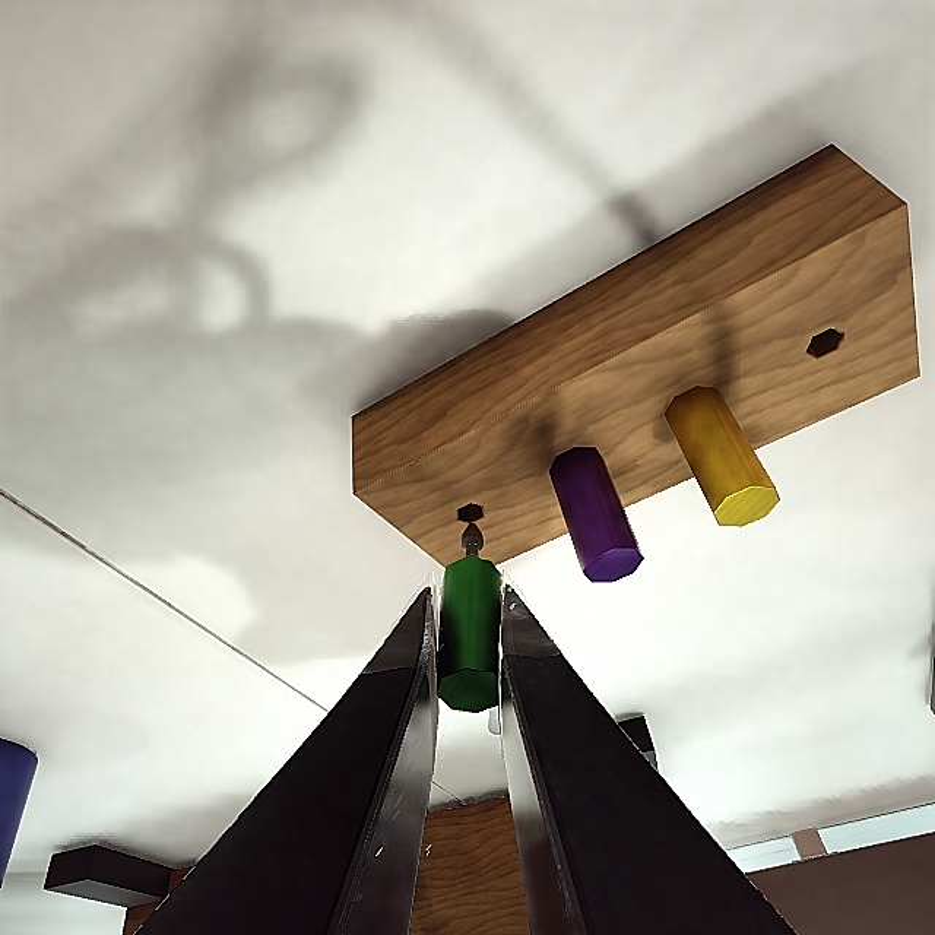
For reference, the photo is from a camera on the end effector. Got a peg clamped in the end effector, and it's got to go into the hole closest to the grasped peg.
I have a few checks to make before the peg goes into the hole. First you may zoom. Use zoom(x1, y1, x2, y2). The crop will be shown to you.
zoom(380, 420, 590, 630)
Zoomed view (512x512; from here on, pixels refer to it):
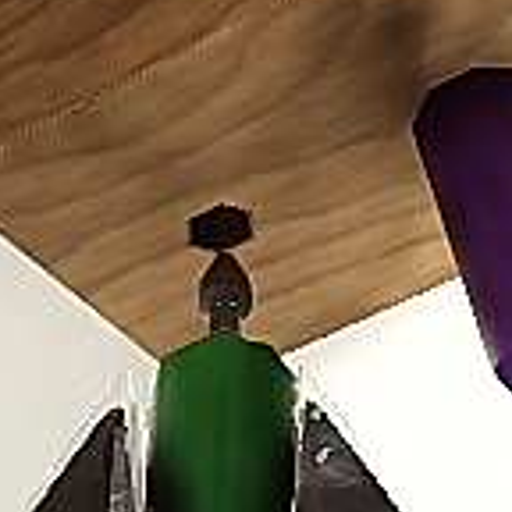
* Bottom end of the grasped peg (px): (225, 258)
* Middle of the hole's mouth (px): (221, 231)
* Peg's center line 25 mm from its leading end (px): (223, 471)
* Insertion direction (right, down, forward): [-0.13, -0.73, 0.67]
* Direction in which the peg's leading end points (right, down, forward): [0.01, -0.56, 0.83]
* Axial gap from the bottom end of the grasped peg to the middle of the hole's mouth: 6 mm
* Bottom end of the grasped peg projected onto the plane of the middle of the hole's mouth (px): (216, 204)

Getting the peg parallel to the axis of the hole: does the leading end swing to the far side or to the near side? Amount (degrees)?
Near side, 14°

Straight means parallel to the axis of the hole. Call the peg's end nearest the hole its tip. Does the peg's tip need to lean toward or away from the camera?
It needs to lean toward the camera.

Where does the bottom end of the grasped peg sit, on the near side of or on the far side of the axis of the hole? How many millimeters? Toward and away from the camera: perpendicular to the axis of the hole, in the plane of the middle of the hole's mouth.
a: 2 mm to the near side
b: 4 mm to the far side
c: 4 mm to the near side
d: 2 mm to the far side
c

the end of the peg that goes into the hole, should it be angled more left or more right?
left
